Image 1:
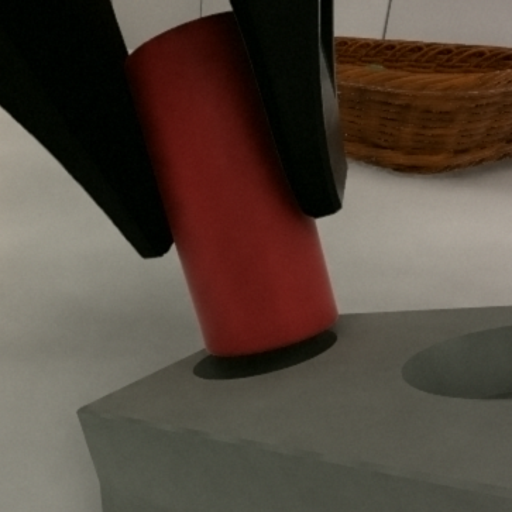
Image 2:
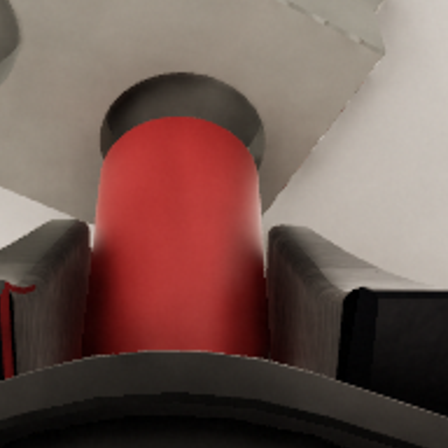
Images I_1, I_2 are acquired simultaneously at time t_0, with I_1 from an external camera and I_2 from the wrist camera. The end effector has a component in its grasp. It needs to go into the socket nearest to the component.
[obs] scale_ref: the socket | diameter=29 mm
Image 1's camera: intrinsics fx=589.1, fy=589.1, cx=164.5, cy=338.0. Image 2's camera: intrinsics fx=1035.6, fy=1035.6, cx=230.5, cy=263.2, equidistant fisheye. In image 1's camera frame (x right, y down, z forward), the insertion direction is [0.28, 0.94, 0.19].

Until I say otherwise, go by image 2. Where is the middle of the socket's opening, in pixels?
[182, 143]
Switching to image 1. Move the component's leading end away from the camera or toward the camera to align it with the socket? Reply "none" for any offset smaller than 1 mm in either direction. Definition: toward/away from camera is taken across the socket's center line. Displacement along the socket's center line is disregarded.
Toward
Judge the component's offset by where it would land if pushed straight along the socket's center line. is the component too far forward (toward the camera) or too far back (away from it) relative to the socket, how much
too far back, 6.1 mm
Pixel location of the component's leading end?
[271, 333]
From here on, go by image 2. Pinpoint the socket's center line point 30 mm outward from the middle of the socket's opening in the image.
[177, 256]
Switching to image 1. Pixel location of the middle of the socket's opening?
[263, 352]
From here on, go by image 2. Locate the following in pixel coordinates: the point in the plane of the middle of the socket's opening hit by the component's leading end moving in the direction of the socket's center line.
[179, 174]
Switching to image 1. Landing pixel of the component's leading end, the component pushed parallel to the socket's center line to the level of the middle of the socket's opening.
[273, 342]
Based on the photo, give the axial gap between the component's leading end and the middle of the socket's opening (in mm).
2.0 mm
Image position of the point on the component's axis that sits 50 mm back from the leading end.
[204, 87]
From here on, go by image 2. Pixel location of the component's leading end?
[179, 180]
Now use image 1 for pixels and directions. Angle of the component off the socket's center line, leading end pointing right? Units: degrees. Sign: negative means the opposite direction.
+1
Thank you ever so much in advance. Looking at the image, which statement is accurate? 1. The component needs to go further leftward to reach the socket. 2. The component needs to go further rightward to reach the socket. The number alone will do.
1
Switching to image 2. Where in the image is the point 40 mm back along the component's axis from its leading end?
[176, 342]
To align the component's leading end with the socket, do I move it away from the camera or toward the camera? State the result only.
Toward
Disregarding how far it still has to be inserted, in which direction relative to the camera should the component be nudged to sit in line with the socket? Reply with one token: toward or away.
toward
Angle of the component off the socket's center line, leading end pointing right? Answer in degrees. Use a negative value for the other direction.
-1
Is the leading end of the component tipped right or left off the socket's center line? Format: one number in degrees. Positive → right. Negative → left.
-1
